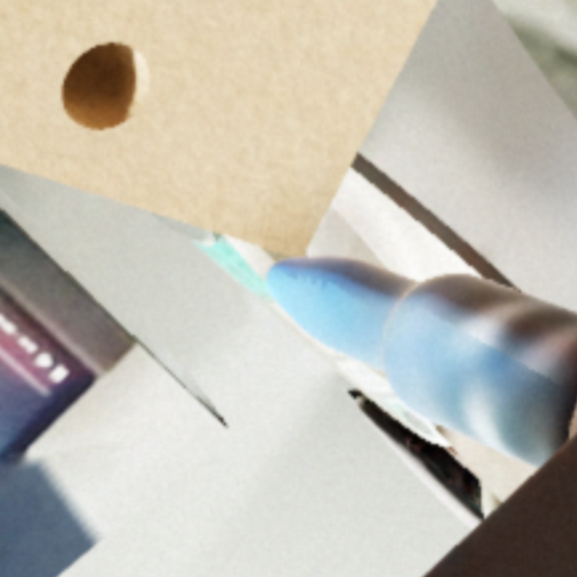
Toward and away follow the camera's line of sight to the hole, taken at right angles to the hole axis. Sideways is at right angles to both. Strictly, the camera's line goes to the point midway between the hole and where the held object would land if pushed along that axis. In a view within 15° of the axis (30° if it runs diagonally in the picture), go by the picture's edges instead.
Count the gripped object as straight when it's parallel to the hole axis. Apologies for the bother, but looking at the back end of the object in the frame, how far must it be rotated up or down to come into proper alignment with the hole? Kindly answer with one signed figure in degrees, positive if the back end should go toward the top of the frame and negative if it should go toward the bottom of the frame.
-12°
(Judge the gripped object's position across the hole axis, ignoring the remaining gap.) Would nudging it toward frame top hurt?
No
